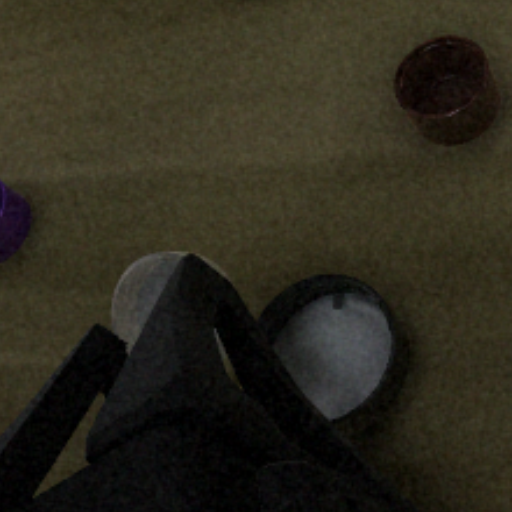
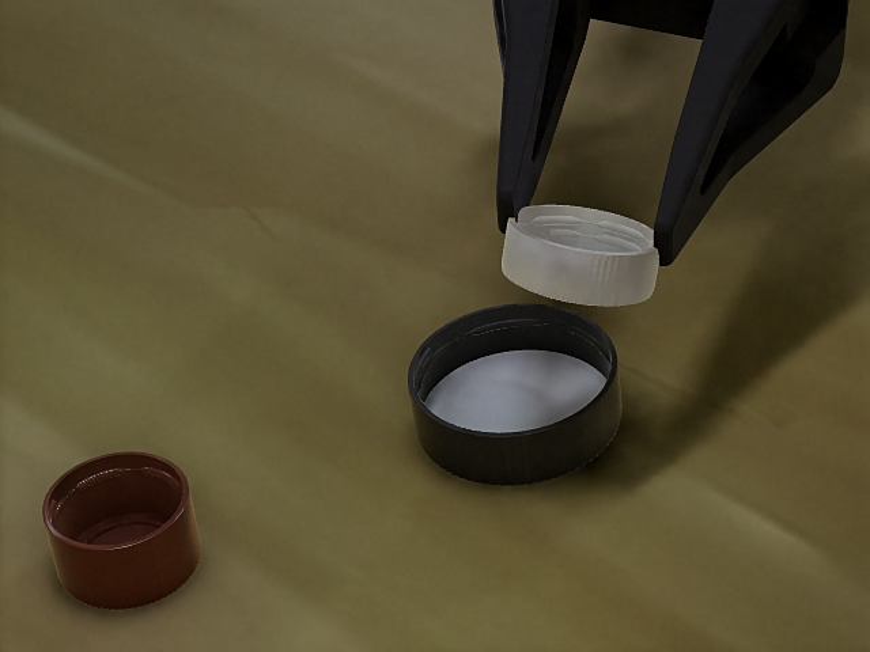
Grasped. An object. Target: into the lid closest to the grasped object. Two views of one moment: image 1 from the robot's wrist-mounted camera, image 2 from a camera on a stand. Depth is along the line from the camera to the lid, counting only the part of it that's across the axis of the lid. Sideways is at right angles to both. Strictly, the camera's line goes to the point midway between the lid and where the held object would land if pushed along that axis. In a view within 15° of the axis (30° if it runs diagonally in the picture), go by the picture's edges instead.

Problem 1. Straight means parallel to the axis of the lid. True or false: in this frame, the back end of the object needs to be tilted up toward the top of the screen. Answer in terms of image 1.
True
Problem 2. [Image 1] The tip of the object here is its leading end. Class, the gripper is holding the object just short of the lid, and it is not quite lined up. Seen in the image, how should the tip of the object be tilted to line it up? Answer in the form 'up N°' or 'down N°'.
down 19°
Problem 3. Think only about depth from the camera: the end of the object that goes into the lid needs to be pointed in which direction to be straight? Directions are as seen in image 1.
Toward the camera
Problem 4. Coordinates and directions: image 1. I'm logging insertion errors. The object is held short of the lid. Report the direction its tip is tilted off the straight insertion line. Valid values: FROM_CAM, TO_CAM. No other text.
FROM_CAM
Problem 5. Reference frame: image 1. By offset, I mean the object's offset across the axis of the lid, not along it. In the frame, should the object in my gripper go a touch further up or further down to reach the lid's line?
up
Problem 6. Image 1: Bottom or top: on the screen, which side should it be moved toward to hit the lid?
top
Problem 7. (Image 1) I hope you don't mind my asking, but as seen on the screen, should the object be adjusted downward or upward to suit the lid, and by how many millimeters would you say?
Upward, 11.8 mm
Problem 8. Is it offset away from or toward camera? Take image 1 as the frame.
Away
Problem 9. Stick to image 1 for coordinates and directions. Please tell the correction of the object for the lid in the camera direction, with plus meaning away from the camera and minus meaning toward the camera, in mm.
-17.9 mm
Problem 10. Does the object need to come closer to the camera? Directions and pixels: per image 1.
Yes.
